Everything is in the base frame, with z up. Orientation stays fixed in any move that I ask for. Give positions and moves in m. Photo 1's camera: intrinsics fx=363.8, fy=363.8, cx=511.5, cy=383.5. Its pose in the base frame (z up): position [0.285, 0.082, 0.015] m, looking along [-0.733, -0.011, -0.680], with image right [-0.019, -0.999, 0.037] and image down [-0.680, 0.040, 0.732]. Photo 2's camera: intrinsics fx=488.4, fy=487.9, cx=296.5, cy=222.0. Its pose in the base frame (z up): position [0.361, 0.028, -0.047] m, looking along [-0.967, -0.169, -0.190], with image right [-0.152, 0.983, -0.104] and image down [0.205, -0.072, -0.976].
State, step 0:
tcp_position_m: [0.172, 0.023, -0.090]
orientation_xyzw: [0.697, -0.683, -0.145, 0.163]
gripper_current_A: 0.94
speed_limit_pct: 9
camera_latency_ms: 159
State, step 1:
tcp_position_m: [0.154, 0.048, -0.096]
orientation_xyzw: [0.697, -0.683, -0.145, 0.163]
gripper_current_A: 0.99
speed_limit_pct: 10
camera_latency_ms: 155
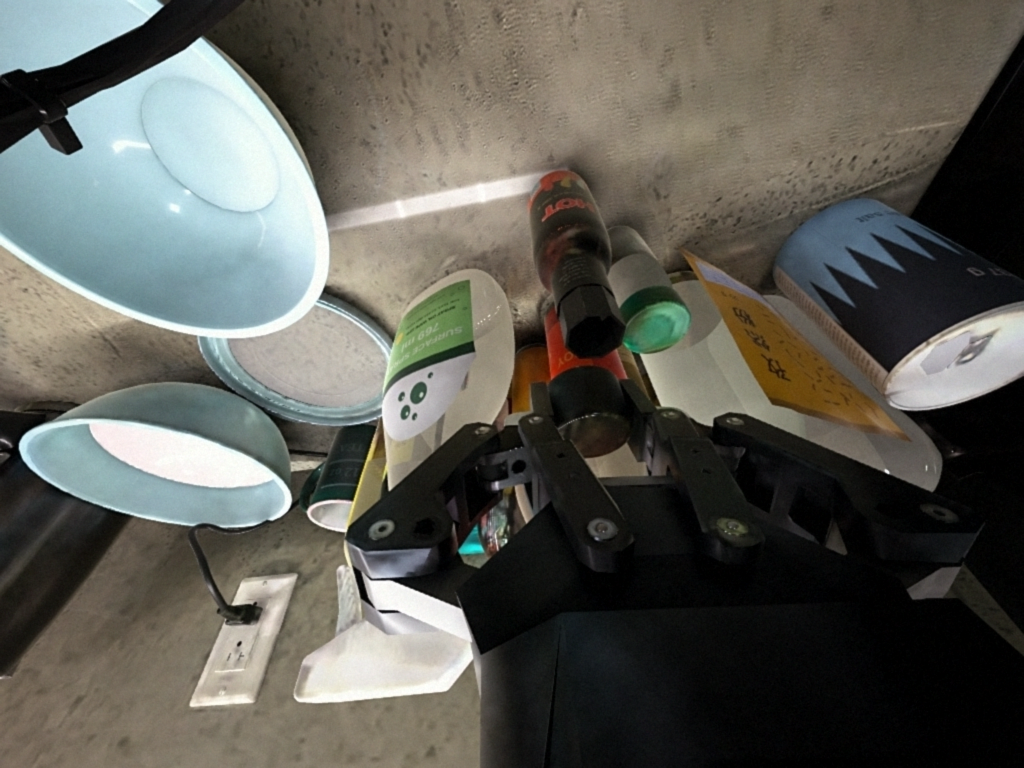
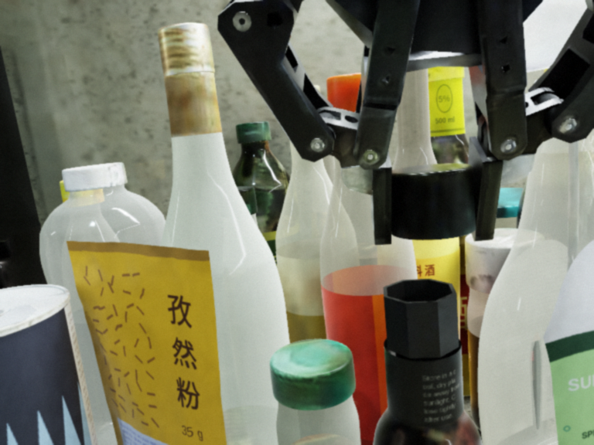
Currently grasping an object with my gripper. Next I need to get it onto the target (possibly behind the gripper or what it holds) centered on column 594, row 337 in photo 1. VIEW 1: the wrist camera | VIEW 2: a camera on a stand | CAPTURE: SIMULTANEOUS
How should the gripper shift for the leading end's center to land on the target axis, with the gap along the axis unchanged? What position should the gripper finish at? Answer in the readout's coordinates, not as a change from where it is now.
[0.169, 0.040, -0.096]

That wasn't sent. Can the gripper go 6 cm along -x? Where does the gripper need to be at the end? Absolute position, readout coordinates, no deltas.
[0.094, 0.048, -0.096]

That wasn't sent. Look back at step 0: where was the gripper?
[0.172, 0.023, -0.090]
